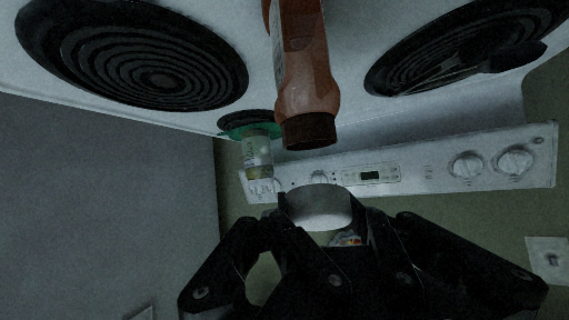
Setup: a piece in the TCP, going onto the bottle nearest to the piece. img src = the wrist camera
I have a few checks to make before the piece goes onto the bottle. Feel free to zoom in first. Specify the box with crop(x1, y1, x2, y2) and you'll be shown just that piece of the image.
crop(250, 120, 400, 270)
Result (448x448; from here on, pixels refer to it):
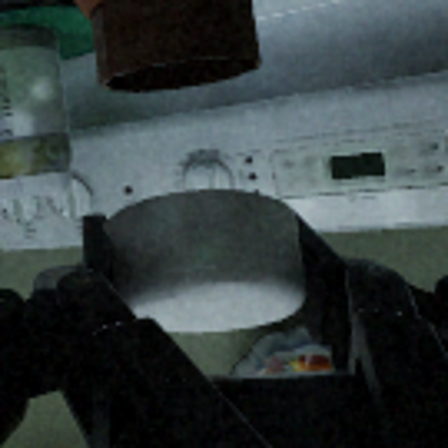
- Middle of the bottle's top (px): (179, 77)
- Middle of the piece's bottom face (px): (196, 228)
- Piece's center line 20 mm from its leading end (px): (205, 300)
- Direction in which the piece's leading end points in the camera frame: [-0.02, -0.84, 0.53]
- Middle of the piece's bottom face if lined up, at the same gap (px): (198, 227)
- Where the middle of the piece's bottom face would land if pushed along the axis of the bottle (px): (177, 77)
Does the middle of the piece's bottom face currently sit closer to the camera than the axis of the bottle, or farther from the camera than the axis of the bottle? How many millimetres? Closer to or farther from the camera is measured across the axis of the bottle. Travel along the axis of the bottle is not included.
Hard to tell from this view: probably between 8.0 mm closer and 15.0 mm farther. I'd look again from closer, or from another side.
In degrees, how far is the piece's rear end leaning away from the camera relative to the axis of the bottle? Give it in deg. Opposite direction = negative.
-26
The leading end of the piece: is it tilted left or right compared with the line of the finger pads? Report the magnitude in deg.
Right, 1°
